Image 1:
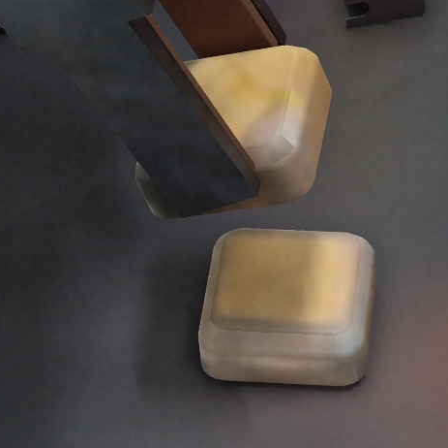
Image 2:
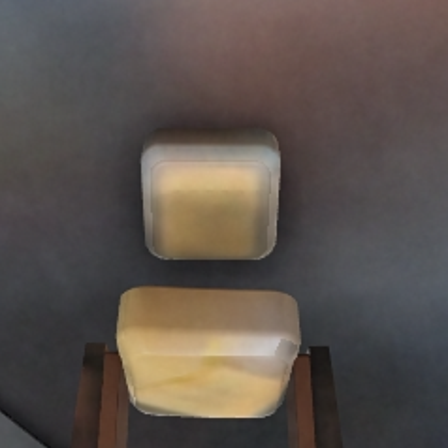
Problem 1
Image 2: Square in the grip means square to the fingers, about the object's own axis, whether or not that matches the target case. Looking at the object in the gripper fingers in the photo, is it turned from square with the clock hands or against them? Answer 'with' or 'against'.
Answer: with

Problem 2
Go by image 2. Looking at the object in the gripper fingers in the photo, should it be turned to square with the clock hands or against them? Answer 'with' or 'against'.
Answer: against

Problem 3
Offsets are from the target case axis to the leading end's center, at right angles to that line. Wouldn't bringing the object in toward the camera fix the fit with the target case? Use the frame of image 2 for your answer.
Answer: Yes

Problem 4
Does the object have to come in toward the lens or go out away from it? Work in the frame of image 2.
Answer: in

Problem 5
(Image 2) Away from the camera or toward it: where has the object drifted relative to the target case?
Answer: Away from it

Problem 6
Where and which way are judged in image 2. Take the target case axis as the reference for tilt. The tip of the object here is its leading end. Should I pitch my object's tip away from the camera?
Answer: Yes.

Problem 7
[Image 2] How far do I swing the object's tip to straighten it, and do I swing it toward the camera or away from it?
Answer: 16°, away from the camera

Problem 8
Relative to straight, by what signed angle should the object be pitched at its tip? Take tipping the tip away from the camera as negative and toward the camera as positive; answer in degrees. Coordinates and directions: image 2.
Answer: -16°

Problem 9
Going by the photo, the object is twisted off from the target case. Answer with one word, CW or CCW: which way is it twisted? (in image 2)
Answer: CW
